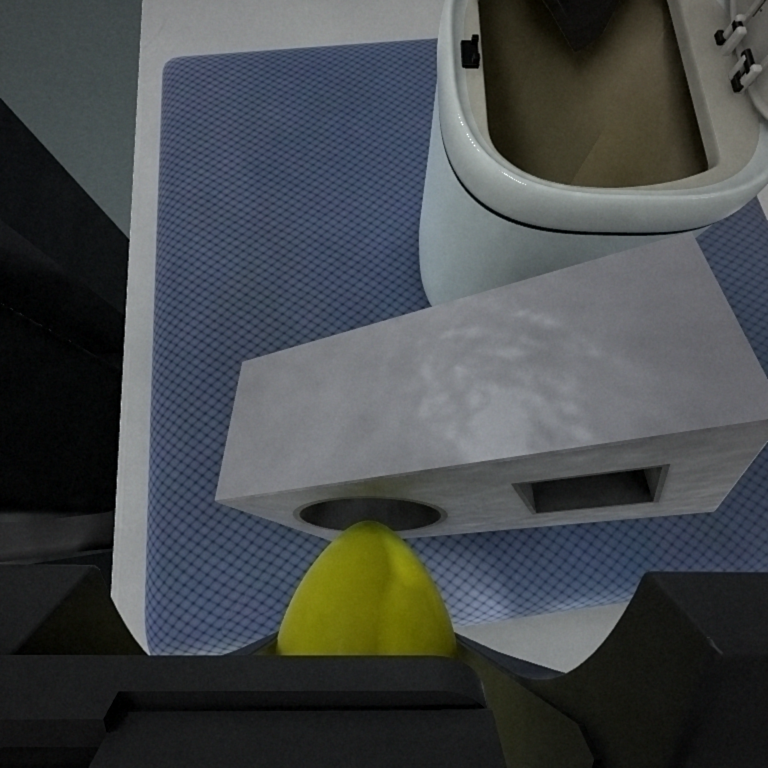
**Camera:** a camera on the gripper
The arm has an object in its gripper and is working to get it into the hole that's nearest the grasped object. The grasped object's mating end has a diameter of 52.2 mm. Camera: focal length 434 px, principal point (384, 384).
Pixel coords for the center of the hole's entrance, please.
(370, 517)
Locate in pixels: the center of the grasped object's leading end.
(369, 523)
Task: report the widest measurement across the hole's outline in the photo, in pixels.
142 px
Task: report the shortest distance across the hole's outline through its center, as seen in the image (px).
34 px
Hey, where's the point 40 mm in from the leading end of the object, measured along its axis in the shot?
(366, 649)
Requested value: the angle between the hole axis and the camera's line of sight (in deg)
77 degrees
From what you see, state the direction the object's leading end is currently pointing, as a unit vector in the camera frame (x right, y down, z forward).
[0.00, -0.76, 0.64]
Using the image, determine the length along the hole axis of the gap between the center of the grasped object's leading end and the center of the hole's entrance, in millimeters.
3 mm
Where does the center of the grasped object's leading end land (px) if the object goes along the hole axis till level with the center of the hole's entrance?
(369, 515)
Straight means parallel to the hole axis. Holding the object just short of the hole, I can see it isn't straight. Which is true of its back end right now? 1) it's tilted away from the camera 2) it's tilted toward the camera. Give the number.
2
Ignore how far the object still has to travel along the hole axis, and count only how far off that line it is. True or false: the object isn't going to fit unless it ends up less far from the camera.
False
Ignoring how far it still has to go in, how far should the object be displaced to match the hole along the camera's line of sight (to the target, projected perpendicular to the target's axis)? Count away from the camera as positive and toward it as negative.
+4 mm
